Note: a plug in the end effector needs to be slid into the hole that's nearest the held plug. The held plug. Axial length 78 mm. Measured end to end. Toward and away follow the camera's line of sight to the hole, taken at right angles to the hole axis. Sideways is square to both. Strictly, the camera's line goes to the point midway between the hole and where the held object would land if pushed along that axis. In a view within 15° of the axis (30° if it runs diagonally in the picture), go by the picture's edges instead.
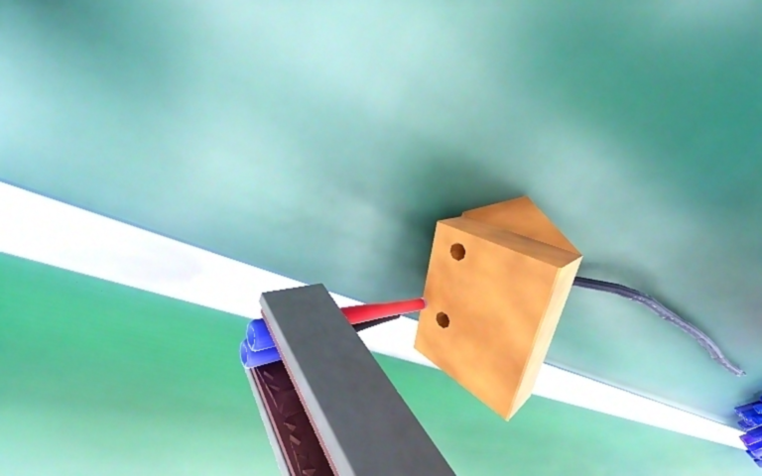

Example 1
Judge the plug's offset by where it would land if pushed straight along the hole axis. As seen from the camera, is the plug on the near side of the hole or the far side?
far
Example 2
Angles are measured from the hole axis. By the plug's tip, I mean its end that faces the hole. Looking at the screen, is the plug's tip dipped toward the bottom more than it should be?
Yes
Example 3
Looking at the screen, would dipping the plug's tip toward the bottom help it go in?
No
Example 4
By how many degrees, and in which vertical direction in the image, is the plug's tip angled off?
7° down
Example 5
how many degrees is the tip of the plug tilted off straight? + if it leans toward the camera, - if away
-4°
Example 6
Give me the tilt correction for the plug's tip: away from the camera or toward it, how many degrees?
Toward the camera, 4°
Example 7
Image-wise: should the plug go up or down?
Down
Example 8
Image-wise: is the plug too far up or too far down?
Too far up
